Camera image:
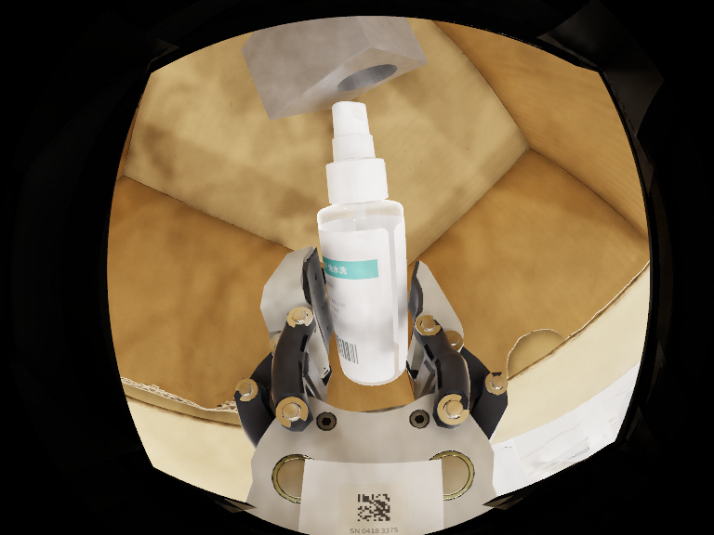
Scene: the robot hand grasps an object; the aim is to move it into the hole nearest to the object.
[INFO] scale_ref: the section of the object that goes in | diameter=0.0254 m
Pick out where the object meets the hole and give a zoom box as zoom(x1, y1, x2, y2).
zoom(200, 0, 490, 290)
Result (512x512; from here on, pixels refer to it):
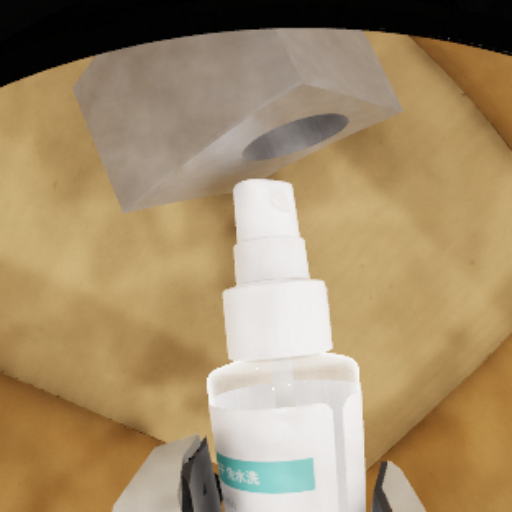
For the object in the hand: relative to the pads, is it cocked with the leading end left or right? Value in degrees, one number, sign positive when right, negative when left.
-3
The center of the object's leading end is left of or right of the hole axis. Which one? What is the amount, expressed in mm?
Left, 12.0 mm
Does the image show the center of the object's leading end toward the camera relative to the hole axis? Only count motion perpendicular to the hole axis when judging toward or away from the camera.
No
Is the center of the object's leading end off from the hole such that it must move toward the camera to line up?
Yes
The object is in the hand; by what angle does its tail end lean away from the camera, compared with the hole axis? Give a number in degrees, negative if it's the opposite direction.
-7
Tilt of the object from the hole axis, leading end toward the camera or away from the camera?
Away
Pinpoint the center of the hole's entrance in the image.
(295, 138)
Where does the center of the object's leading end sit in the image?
(262, 184)
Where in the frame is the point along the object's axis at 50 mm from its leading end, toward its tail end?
(282, 373)
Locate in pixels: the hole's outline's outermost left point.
(242, 157)
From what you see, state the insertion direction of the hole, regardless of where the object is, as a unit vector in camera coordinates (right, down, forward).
[-0.36, -0.84, -0.40]
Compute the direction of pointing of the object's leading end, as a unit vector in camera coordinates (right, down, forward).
[-0.10, -0.93, -0.34]
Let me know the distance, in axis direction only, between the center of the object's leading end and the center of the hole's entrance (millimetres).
7.1 mm
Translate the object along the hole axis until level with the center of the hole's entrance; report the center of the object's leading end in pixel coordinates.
(252, 161)
